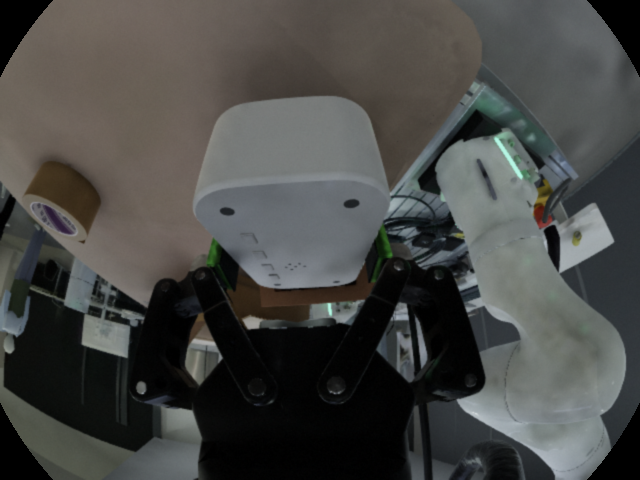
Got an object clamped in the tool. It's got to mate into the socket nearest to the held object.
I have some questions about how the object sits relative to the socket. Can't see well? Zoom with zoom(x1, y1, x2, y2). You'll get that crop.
zoom(110, 90, 420, 400)
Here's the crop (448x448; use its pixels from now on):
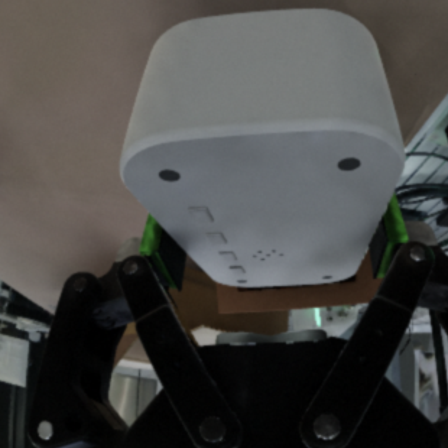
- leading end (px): [284, 247]
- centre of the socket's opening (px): [290, 249]
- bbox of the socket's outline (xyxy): [231, 202, 356, 292]
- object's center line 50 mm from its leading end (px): [277, 210]
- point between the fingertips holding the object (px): [274, 174]
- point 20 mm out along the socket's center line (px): [280, 247]
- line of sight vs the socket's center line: 16 deg
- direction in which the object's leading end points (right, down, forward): [0.01, 0.41, 0.91]
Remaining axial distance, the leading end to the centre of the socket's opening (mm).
Can't tell exactly at this size: about 0 to 21 mm. A closer look would help.
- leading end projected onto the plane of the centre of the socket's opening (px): [292, 249]
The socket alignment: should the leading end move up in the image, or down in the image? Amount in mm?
down, 0.2 mm
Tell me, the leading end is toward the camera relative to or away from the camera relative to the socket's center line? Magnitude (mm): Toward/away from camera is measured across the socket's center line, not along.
toward, 0.9 mm
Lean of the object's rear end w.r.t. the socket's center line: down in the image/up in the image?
up
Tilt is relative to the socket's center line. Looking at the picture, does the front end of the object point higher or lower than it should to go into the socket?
lower
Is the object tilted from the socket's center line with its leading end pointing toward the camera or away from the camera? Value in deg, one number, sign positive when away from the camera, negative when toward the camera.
+10
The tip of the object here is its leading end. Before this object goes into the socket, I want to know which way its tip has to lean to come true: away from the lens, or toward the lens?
Toward the lens
